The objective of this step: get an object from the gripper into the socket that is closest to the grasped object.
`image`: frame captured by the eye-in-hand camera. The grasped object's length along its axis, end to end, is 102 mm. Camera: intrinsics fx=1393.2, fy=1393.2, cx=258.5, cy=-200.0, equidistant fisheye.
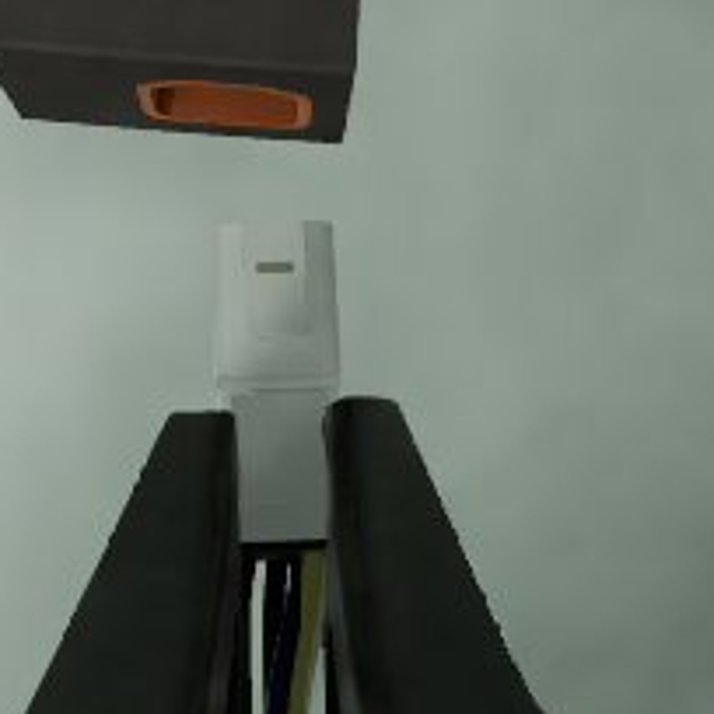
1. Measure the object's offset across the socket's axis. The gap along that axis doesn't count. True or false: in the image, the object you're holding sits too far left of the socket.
False
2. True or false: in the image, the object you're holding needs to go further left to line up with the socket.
True
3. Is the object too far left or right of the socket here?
right
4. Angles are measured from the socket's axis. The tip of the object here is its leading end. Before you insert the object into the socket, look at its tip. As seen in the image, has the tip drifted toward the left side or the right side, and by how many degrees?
The left side, 6 degrees
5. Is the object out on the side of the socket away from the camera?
Yes
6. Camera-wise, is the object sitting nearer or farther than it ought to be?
farther
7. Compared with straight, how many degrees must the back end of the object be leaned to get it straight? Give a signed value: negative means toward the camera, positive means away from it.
+12°
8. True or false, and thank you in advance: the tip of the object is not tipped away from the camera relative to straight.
False
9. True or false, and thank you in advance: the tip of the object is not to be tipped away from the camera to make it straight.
True
